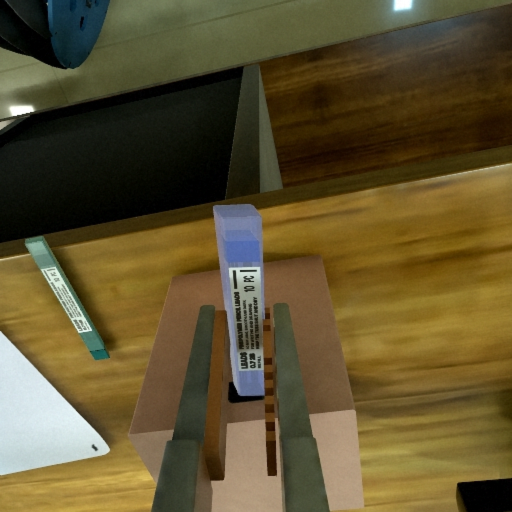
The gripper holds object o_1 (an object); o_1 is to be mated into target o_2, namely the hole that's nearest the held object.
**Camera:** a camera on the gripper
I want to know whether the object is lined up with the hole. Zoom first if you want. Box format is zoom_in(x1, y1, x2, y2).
zoom_in(170, 290, 360, 480)
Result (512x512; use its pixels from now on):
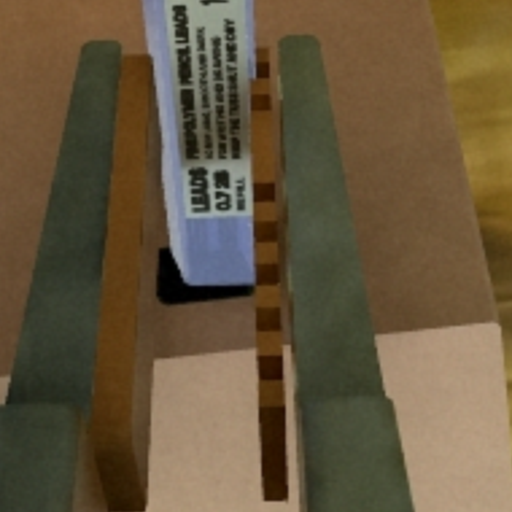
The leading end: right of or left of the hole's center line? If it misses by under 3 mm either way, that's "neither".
neither
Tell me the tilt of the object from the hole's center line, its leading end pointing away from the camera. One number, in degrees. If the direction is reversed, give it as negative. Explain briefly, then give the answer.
If it were straight, the object would be seen about 40° from end-on
It's seen about 32° from end-on
Its tail end leans 40 - 32 = 8° towards the camera, so its leading end points away from the camera
Answer: 8
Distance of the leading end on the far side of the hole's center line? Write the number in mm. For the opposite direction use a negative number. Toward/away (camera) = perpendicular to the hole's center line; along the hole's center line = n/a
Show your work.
Leading end at (215, 266), hole at (198, 271)
Gap along the axis ≈ 4.2 mm
Pushed straight in, it lands at (222, 288)
Its miss has a component of 23.3 px towards the camera
Scale that way ≈ 6.64 px/mm
Offset = 23.3 / 6.64 = 3.5 mm
Answer: -3.5
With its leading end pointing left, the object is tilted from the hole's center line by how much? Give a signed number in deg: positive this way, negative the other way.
7
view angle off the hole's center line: 40°
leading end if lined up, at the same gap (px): (191, 249)
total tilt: 11°
